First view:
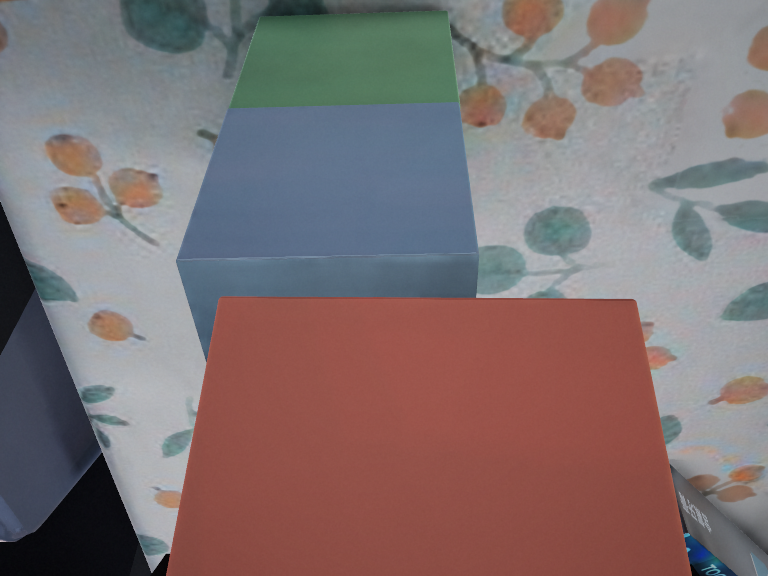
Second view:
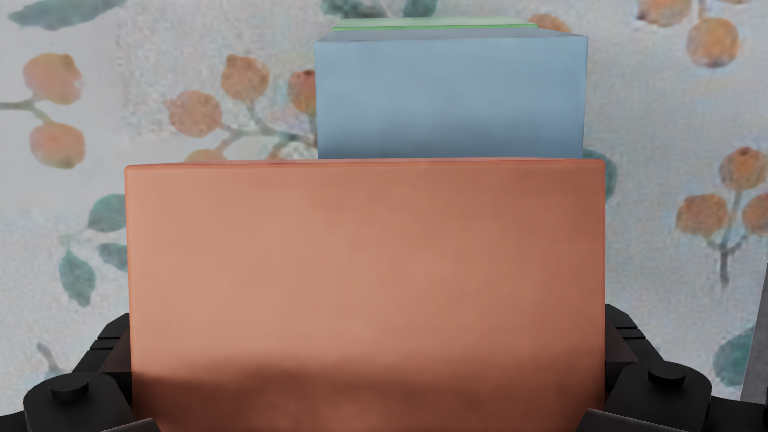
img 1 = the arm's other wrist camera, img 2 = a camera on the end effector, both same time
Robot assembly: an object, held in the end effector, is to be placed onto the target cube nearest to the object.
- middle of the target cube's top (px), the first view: (338, 360)
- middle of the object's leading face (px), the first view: (423, 393)
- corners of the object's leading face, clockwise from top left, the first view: (218, 294), (637, 296), (567, 462), (280, 457)
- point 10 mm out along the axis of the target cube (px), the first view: (336, 390)
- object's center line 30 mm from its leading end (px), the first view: (423, 540)
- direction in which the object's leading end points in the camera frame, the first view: [0.03, -0.81, 0.58]
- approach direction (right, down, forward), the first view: [0.01, -0.68, 0.73]
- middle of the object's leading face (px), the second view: (369, 308)
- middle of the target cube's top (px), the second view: (450, 174)
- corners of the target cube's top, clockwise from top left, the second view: (311, 39), (591, 34), (577, 299), (321, 302)
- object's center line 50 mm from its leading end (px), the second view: (371, 362)
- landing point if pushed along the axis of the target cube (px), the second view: (371, 264)
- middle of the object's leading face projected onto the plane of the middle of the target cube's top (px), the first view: (419, 289)

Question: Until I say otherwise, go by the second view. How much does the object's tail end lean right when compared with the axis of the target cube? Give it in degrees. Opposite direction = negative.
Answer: +3

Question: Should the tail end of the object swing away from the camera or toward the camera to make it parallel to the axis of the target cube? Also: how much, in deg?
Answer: away, 11°

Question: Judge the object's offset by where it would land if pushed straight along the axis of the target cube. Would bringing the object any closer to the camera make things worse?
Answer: No

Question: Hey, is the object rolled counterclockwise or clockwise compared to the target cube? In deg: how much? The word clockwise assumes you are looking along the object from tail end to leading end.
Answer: 0°

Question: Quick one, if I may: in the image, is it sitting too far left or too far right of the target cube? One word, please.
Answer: left

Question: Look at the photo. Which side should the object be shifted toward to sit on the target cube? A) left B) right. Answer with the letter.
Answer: B

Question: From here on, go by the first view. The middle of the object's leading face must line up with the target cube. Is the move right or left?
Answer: left

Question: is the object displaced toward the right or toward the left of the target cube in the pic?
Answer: toward the right
